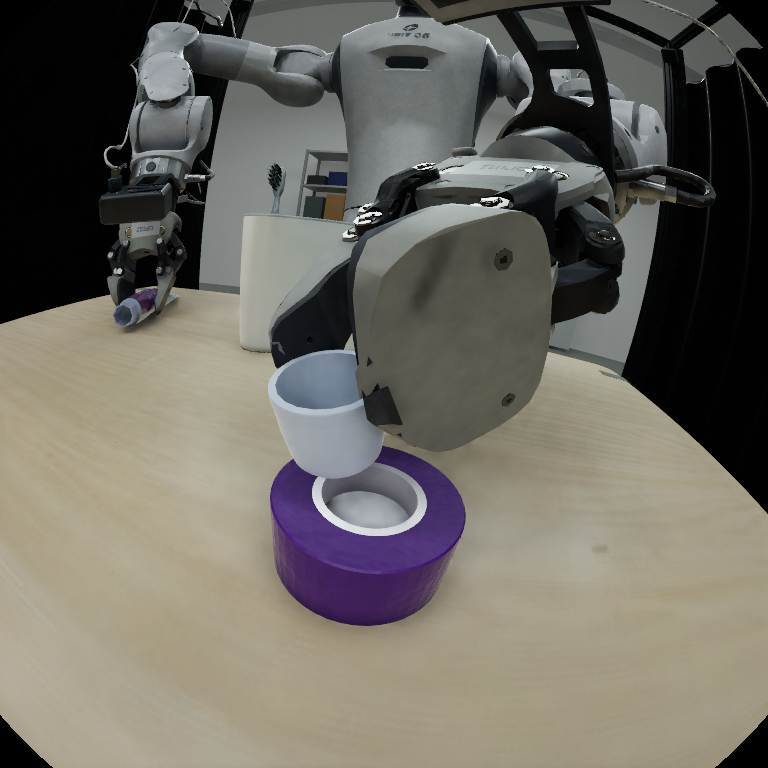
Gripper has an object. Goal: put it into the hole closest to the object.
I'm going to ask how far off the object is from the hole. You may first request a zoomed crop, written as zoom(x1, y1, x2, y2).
zoom(160, 290, 440, 570)
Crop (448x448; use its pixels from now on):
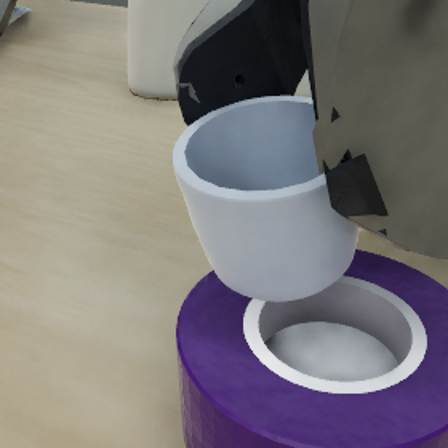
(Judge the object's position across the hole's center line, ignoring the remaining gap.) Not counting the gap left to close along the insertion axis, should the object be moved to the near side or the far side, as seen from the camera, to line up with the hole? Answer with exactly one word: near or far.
near
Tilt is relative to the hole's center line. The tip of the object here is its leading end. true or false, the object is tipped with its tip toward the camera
false
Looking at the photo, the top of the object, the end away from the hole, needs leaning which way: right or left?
right
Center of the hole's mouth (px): [336, 326]
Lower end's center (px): [283, 252]
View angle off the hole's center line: 50°
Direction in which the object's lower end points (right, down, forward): [0.02, 0.84, 0.54]
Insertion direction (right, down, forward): [-0.15, 0.92, 0.37]
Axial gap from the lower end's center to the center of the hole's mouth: 13.6 mm
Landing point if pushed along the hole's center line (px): [277, 312]
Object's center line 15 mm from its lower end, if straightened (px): [291, 174]
